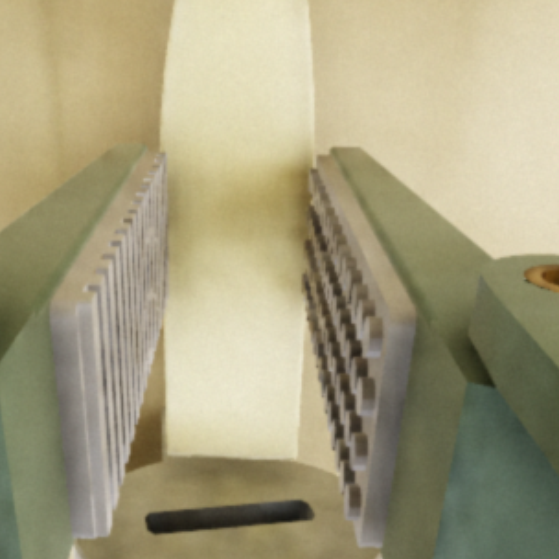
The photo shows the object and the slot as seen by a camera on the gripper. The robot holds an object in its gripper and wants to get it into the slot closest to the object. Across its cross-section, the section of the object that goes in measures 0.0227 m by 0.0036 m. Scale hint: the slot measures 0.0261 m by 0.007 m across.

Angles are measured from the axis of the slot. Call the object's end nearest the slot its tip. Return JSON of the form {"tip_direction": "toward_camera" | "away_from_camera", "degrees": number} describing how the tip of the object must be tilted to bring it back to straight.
{"tip_direction": "away_from_camera", "degrees": 2}
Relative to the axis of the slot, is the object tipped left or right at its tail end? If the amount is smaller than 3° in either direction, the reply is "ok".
ok
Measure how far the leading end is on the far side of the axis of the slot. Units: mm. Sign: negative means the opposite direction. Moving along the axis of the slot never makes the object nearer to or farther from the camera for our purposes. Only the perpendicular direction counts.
17.8
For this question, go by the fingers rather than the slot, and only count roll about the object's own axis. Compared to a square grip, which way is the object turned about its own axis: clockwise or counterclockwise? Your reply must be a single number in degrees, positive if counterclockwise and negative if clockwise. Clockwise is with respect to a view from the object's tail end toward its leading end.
-1
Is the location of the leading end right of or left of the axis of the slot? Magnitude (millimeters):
Right, 0.2 mm
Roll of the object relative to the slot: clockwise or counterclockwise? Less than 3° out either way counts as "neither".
Clockwise
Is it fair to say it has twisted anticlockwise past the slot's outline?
No
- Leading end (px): [231, 456]
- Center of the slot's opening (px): [230, 516]
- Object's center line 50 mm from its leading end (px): [237, 147]
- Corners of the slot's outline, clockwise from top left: [143, 513], [305, 499], [318, 519], [148, 535]
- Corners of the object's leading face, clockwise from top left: [168, 451], [295, 454], [297, 462], [166, 458]
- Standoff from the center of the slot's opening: 2.2 mm
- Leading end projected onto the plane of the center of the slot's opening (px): [231, 467]
